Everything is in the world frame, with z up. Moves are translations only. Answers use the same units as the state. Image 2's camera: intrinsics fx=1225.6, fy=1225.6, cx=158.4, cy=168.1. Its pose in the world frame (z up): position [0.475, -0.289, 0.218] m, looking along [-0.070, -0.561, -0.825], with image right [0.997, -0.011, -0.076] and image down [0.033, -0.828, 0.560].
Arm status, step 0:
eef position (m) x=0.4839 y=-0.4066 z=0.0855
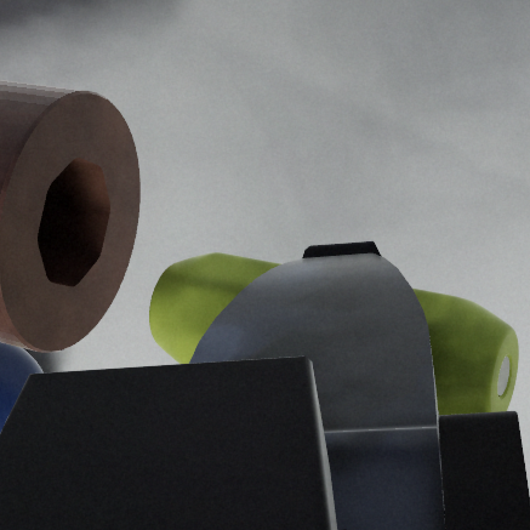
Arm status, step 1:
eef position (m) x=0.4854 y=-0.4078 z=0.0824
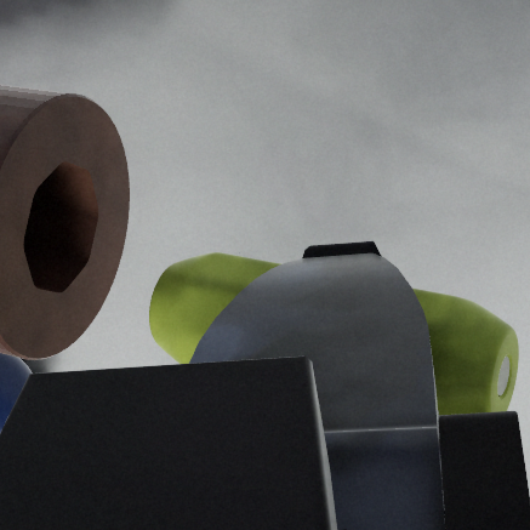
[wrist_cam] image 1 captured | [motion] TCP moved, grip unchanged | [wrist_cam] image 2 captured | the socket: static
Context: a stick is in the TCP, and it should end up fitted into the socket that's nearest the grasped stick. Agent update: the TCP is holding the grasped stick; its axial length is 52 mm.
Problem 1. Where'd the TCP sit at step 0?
x=0.4839 y=-0.4066 z=0.0855
